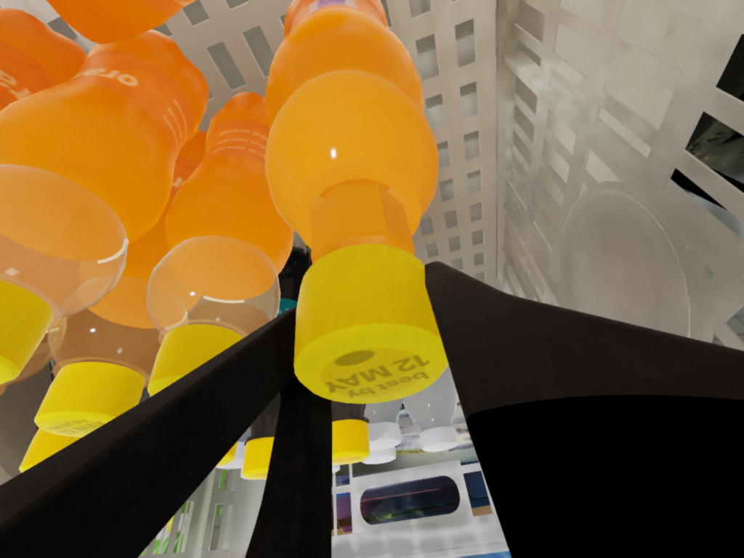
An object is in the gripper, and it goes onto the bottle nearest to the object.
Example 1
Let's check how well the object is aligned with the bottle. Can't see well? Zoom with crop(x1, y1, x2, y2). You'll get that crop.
crop(260, 200, 480, 420)
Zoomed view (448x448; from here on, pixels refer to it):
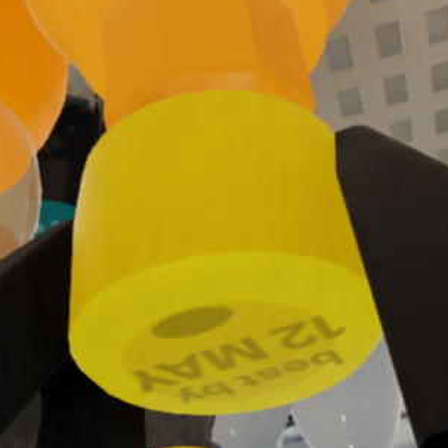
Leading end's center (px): [215, 188]
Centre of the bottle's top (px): [210, 139]
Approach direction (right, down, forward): [-0.10, -0.77, 0.63]
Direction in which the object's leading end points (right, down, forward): [-0.08, -0.73, 0.67]
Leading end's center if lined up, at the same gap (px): [214, 173]
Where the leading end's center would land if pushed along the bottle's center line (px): [211, 154]

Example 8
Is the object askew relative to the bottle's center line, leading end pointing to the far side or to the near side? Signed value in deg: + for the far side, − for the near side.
3

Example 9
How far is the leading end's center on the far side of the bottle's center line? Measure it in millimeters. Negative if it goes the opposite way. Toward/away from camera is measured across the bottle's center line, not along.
2.6

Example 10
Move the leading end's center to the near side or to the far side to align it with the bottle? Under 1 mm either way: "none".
Near side
